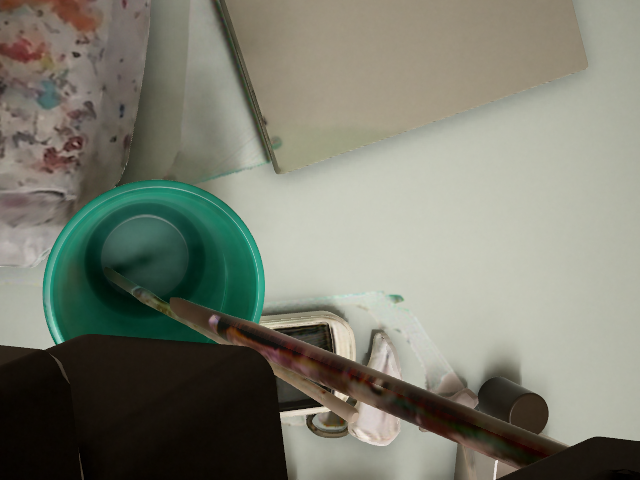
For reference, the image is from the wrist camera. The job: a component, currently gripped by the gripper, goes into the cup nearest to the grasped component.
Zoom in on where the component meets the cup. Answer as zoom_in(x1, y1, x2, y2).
zoom_in(0, 110, 370, 480)
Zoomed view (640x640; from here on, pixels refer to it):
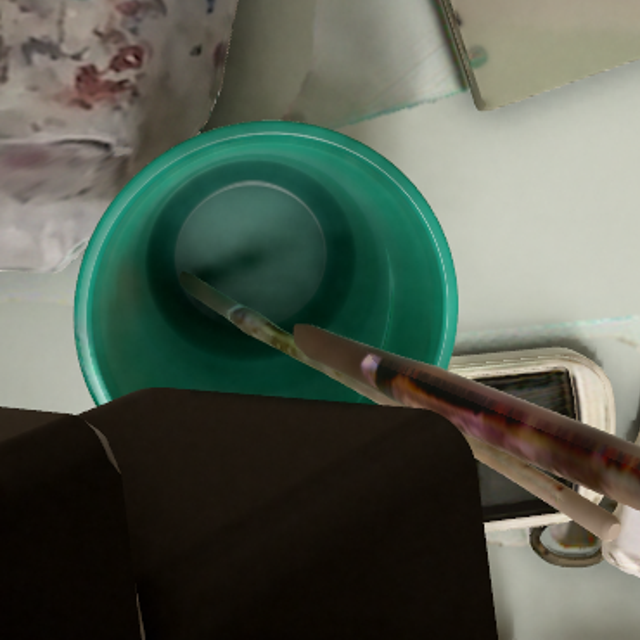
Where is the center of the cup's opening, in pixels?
(273, 313)
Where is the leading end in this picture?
(297, 336)
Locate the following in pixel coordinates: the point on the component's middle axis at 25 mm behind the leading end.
(345, 356)
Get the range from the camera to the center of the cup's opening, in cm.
26.8 cm
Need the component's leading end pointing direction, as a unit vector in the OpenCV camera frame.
[-0.57, -0.08, 0.82]
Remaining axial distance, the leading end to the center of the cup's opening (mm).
Hard to tell when looking along the axis: about 14 to 42 mm. A side view would help.
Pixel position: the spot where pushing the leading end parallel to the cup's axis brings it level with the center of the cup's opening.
(292, 323)
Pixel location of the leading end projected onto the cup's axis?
(277, 326)
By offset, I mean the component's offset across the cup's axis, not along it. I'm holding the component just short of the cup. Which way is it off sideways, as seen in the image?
Right.
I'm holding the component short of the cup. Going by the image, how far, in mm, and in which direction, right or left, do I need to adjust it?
4.1 mm, left
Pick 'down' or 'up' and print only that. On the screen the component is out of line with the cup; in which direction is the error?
down
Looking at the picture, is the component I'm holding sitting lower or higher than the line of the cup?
lower
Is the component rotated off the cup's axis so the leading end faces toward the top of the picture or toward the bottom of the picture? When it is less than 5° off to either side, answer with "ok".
ok
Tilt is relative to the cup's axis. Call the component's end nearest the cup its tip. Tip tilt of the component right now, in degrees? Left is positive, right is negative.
+18°
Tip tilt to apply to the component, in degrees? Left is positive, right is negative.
-18°
